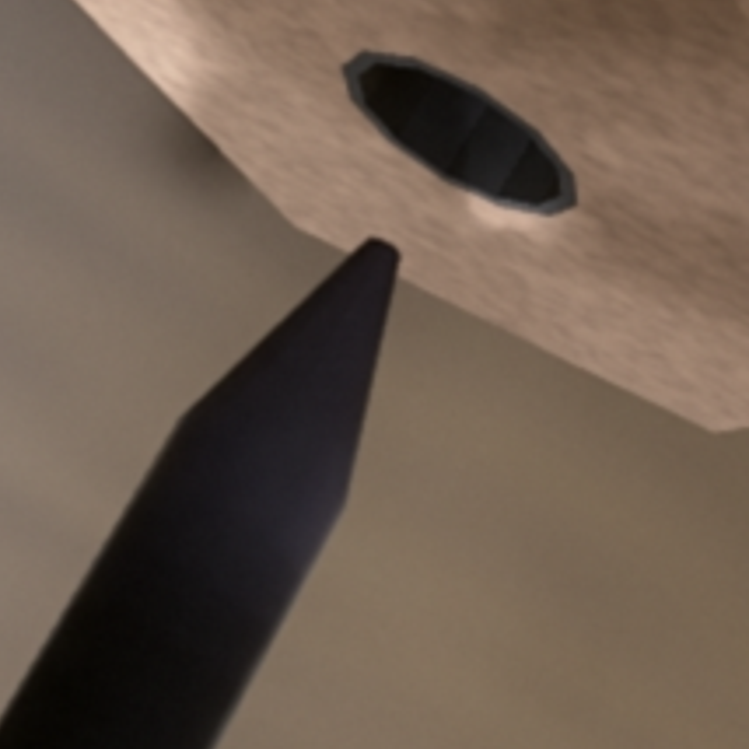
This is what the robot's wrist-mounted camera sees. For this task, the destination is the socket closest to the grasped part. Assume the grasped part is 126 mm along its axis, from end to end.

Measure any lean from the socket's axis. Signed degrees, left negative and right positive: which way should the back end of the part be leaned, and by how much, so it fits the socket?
-2.7°

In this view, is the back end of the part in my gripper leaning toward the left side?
No

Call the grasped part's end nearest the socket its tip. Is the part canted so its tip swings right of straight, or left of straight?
Left

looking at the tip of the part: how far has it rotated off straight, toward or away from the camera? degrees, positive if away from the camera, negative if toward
+8.0°

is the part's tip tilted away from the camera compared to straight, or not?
yes

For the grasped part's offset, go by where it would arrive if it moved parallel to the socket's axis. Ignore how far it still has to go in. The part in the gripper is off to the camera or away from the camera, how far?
Away from the camera, 3 mm.
